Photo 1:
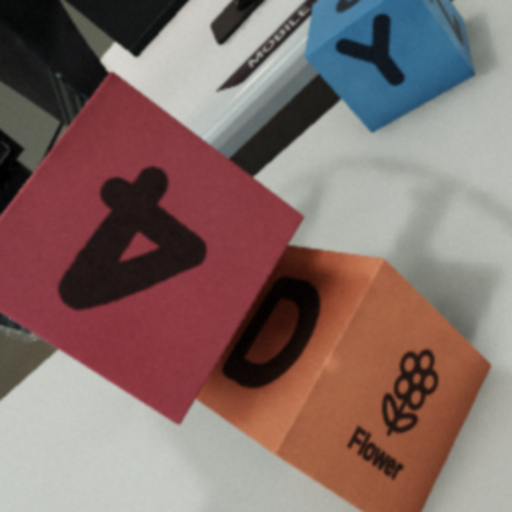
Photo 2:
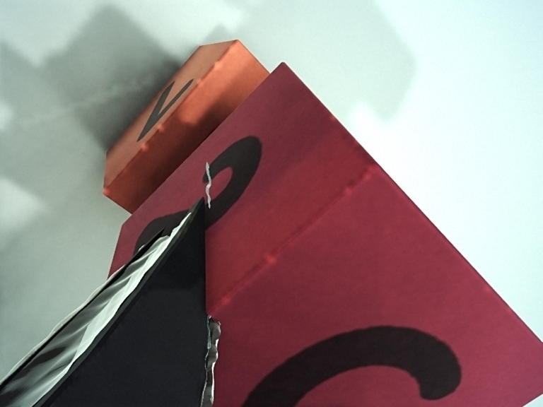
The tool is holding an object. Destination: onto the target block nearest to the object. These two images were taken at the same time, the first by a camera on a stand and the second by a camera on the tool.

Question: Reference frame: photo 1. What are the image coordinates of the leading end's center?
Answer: (210, 310)
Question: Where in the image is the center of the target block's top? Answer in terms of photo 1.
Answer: (268, 327)
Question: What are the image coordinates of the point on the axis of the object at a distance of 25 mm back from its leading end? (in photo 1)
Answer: (126, 252)
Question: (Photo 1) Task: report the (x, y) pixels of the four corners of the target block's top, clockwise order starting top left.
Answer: (264, 240), (385, 256), (274, 455), (173, 385)
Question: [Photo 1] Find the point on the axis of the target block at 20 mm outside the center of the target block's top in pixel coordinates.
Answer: (214, 285)
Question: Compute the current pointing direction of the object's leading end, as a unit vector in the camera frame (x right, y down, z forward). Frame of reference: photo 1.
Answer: [0.80, 0.58, 0.18]
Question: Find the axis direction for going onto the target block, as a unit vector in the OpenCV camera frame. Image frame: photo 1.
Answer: [0.70, 0.59, 0.41]
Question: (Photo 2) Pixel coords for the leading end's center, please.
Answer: (277, 215)
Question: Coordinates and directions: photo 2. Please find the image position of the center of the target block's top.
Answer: (243, 180)
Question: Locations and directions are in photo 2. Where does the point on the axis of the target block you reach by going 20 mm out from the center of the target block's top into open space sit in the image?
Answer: (268, 203)
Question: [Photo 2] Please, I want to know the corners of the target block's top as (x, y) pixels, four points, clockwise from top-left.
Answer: (237, 36), (362, 169), (248, 298), (100, 194)
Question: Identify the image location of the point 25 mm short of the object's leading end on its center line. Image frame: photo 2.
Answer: (300, 284)
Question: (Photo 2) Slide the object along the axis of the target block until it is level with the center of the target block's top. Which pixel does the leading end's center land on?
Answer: (256, 195)
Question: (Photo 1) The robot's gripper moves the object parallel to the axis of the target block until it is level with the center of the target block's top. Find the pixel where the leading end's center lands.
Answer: (255, 345)
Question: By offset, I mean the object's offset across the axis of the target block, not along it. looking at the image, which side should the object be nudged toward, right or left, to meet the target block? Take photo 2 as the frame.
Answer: left
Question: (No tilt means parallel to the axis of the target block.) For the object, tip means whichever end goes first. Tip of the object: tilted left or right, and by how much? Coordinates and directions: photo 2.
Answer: Right by 9.7°
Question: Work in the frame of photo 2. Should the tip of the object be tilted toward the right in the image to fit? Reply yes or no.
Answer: no
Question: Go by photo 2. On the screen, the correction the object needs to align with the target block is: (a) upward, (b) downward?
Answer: (a) upward
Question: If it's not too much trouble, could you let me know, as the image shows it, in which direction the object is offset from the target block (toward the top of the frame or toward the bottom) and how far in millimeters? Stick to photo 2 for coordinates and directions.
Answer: Toward the bottom of the frame, 4.5 mm
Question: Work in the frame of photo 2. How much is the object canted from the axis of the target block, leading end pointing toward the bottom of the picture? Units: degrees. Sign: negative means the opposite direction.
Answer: -10.6
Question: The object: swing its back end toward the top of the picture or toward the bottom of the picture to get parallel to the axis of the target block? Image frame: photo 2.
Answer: Up
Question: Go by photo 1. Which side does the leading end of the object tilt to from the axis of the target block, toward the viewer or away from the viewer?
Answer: Toward
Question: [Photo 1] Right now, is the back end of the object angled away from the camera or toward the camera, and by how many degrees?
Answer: Away from the camera, 14.1 degrees
